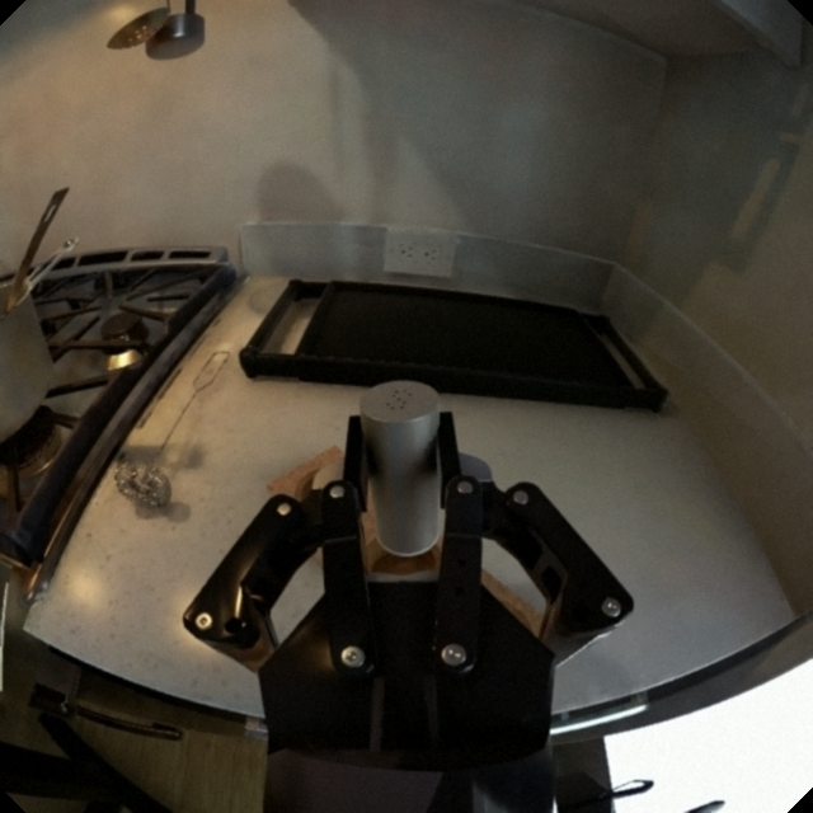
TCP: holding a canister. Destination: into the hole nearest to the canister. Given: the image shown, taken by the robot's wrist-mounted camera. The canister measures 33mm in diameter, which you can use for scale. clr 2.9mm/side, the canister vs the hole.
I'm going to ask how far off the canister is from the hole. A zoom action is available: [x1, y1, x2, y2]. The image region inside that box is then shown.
[280, 390, 610, 720]
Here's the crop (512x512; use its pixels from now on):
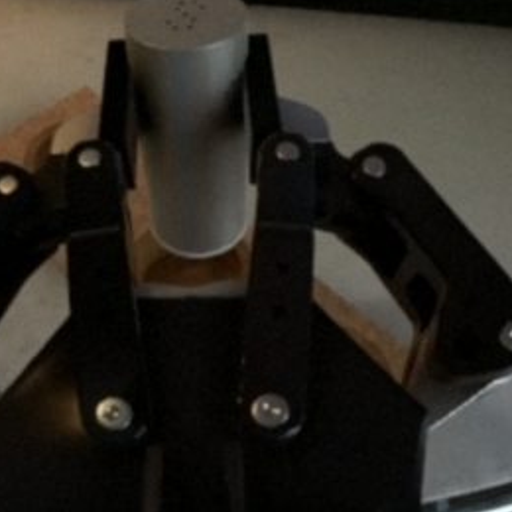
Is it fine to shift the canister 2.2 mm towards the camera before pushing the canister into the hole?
No. Tilt the canister's tail end 9 deg right and 7 deg towards the camera, pivoting on its lower end. Then make that move, and push it straight in.
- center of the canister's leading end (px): (198, 219)
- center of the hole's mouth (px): (191, 268)
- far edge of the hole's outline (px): (200, 226)
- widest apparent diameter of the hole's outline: 102 px
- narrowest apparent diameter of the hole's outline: 88 px
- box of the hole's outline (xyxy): [140, 225, 242, 314]
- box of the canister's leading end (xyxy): [150, 184, 247, 258]
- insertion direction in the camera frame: [-0.10, 0.77, 0.63]
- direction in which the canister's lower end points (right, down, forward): [0.05, 0.85, 0.52]
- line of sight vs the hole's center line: 28 deg
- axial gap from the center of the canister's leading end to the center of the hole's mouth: 32.2 mm
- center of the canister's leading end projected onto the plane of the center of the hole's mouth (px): (190, 263)
